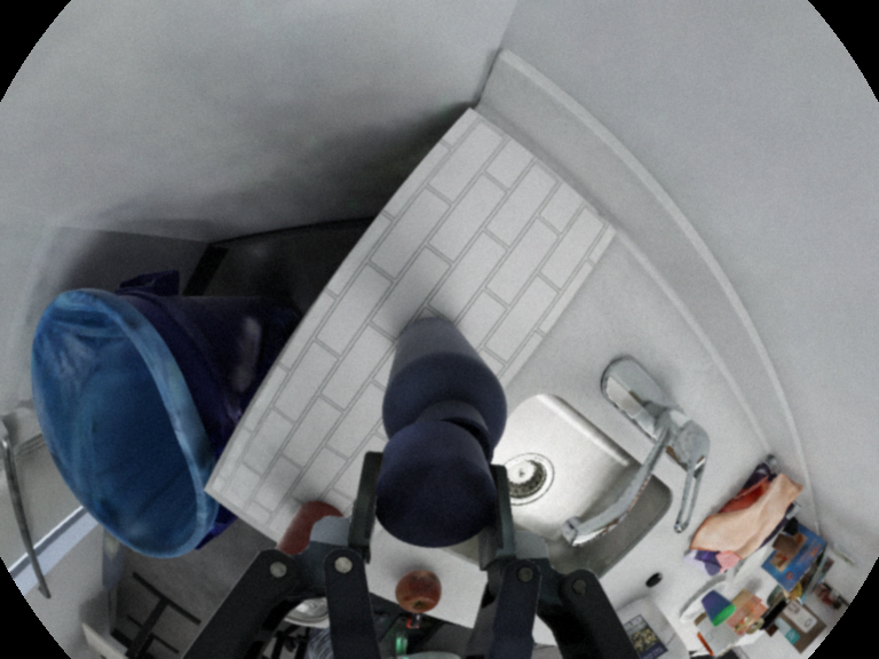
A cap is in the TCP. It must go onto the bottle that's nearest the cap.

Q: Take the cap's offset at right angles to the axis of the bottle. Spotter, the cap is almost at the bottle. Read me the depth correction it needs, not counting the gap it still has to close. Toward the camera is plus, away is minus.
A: -3.8 mm

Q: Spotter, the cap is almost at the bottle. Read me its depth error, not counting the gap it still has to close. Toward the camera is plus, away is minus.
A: +3.8 mm

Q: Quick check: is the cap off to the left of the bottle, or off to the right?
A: It's off to the left.

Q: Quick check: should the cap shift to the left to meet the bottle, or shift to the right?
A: It should shift to the right.

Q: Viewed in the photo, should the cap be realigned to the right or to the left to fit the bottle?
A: Right
